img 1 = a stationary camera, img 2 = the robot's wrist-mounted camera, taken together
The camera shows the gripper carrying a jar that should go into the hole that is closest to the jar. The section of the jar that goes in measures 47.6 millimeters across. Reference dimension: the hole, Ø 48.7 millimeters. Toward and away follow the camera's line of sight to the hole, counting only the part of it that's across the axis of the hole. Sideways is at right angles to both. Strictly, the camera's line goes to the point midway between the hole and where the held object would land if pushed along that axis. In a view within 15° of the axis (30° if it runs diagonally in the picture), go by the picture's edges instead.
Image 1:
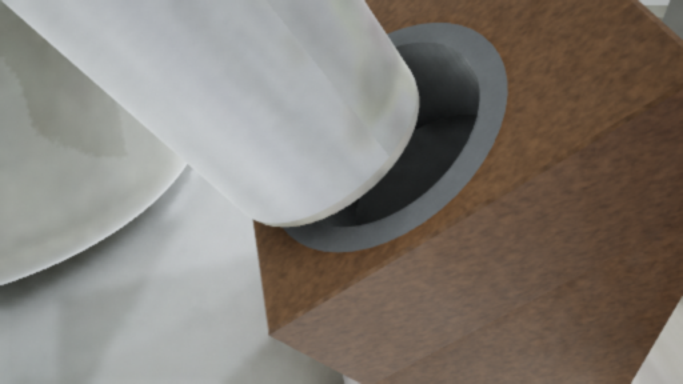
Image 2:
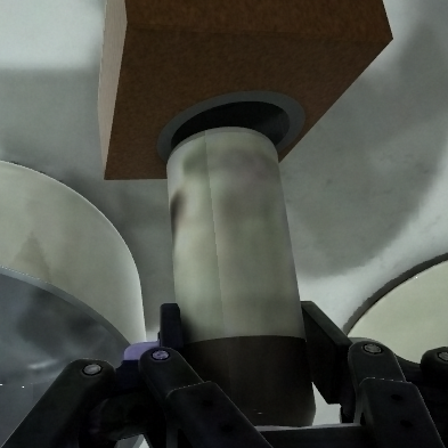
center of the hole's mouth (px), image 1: (375, 129)
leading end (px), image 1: (329, 146)
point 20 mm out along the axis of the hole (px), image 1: (322, 73)
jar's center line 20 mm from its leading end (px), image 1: (275, 83)
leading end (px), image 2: (220, 157)
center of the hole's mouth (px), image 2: (229, 138)
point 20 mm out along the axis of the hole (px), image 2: (236, 183)
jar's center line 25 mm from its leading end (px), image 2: (224, 211)
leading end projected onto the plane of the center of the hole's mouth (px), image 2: (219, 151)
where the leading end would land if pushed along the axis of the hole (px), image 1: (337, 153)

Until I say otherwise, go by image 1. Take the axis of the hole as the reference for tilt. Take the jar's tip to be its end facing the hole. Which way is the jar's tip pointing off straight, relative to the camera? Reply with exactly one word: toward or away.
toward

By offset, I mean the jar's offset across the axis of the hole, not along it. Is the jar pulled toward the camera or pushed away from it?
pushed

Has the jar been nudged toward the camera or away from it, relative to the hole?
Away from it

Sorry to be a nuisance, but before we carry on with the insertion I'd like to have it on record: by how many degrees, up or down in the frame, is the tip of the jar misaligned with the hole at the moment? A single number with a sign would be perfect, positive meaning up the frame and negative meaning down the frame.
-5°

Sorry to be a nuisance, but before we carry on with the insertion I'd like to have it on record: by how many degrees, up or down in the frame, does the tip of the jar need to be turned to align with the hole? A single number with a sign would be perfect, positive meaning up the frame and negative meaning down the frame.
+5°
